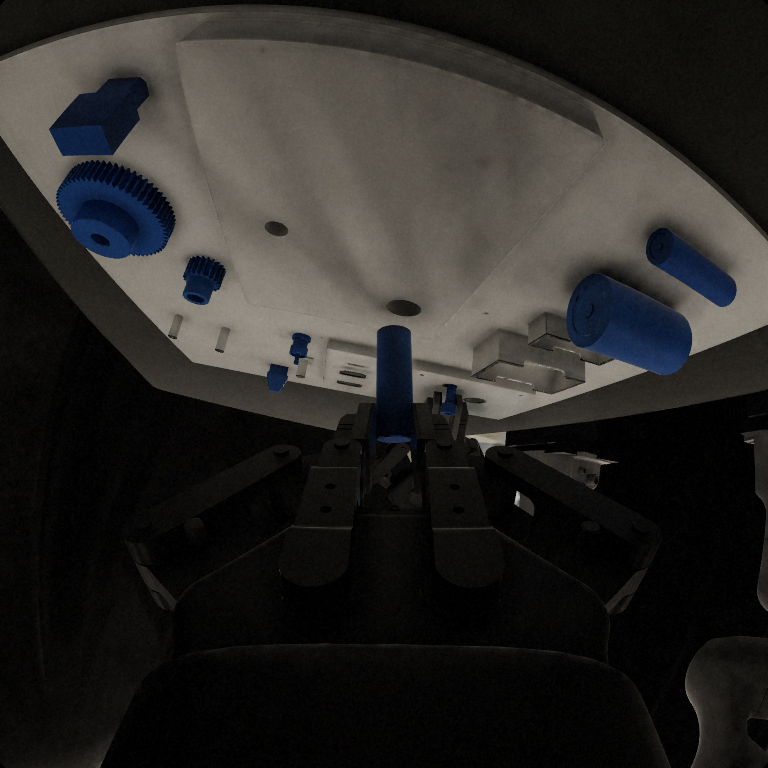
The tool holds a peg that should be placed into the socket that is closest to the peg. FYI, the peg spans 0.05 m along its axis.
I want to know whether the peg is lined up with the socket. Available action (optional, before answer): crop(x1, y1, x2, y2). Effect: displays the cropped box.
crop(290, 240, 510, 460)
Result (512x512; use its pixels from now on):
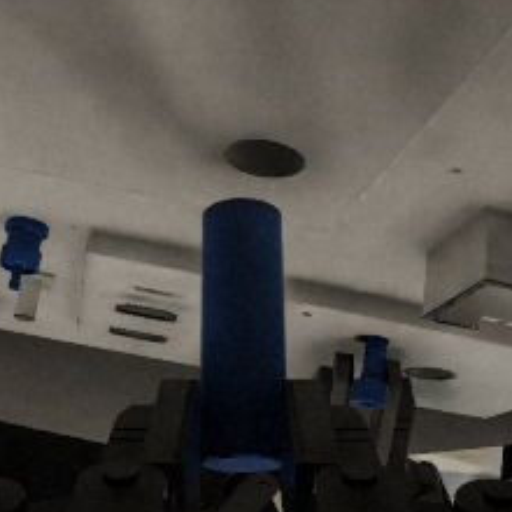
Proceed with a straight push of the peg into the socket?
Not yet. Swing the peg's tail end 8° left and 4° to the far side, pivoting on its leading end. Shift the peg 3 mm right. Then slide it straight in.
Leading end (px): [241, 214]
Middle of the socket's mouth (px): [264, 159]
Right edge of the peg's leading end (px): [281, 215]
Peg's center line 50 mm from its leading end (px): [242, 463]
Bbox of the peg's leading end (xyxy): [201, 196, 281, 231]
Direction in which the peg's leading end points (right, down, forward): [0.00, -0.95, 0.31]
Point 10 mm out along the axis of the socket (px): [258, 203]
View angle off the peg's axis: 64°
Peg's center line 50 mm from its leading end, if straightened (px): [204, 463]
